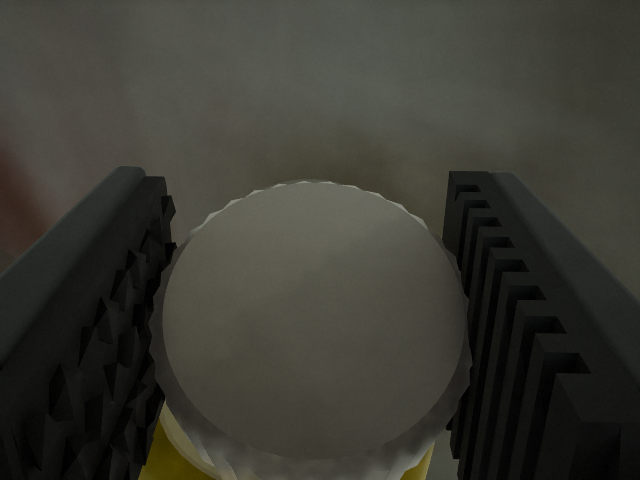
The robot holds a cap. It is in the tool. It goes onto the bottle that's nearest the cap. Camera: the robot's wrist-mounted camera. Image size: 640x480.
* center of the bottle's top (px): x=314, y=256
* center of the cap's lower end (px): x=312, y=363
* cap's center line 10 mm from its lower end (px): x=313, y=327
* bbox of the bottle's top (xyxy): [214, 179, 412, 348]
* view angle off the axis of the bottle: 32.7°
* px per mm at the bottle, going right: 7.9
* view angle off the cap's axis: 20.0°
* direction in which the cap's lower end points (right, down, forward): [-0.02, 0.51, 0.86]
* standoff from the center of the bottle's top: 2 mm
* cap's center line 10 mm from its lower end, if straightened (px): x=320, y=323
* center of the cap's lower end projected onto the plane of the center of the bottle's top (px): x=311, y=372

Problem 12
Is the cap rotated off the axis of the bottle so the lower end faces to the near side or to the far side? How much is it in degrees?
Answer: 3.5° to the far side

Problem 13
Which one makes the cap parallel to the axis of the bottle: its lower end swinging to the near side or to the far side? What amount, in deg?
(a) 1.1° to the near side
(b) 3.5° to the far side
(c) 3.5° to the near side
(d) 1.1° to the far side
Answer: c

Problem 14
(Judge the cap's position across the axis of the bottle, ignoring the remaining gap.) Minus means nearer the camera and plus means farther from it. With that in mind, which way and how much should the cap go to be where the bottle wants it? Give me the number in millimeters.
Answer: +15 mm

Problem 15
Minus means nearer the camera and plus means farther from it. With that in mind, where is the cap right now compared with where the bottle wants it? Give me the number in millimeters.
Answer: -15 mm

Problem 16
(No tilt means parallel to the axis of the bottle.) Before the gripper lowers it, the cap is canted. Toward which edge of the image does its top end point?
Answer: Left

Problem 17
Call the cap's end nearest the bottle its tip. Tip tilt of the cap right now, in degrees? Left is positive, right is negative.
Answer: -3.1°
